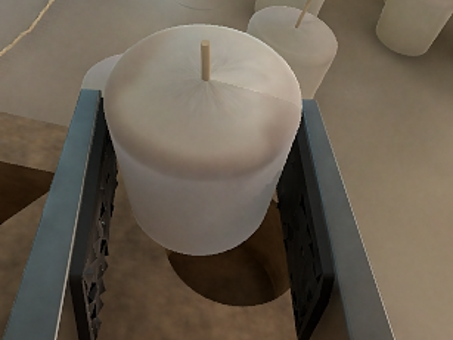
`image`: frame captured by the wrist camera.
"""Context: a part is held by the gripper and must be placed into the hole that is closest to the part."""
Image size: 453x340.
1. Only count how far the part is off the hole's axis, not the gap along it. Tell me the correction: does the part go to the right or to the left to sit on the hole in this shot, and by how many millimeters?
To the right, 12.2 millimeters

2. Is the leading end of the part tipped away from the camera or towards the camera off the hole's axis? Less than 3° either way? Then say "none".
Away

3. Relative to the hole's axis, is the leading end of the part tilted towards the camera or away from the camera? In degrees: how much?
9° away

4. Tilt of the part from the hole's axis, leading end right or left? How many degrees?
6° right

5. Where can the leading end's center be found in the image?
(200,195)

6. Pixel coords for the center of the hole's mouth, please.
(235,240)

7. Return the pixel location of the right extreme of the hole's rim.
(303,262)

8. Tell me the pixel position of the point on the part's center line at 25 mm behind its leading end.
(203,133)

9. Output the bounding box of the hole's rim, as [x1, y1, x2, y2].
[163, 184, 303, 306]

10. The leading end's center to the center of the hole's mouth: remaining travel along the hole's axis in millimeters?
14.8 mm

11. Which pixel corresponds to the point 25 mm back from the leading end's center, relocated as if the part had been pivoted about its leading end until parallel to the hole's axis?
(220,124)

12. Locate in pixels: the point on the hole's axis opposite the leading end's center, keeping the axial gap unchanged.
(248,207)

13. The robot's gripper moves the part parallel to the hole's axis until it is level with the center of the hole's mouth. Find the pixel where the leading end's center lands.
(191,229)
